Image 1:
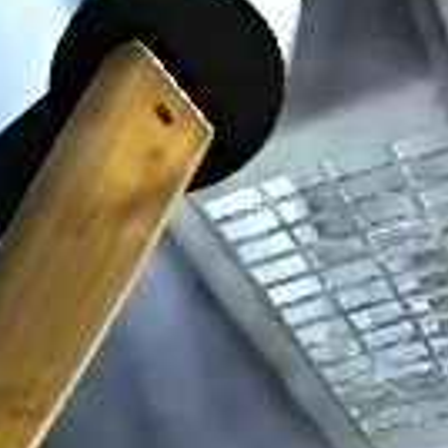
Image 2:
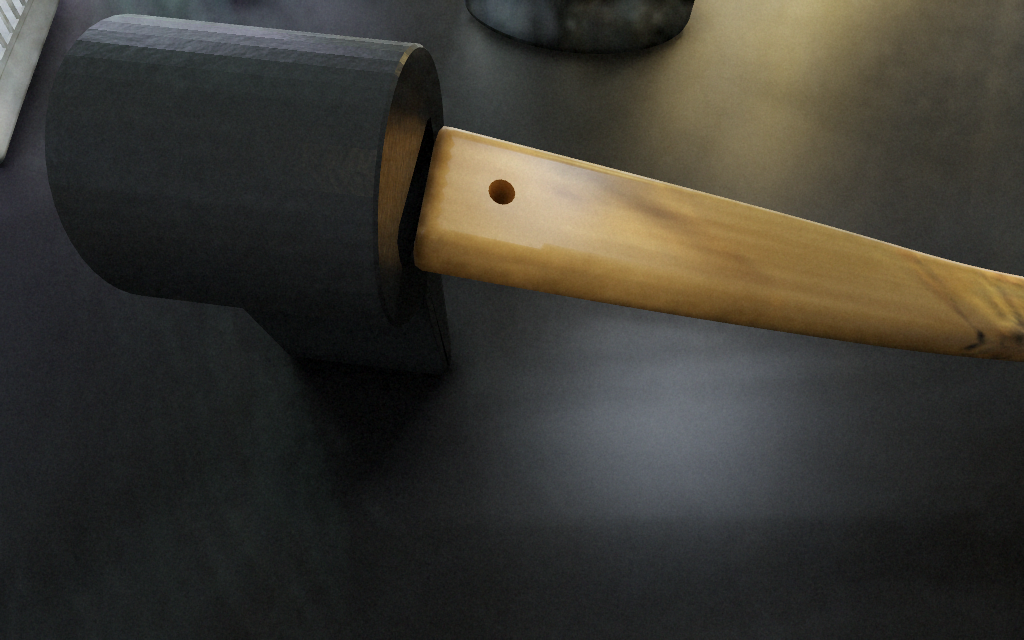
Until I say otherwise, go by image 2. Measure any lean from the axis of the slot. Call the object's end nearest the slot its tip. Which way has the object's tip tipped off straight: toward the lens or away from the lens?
Toward the lens, by 9°.
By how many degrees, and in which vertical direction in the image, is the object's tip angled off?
4° up
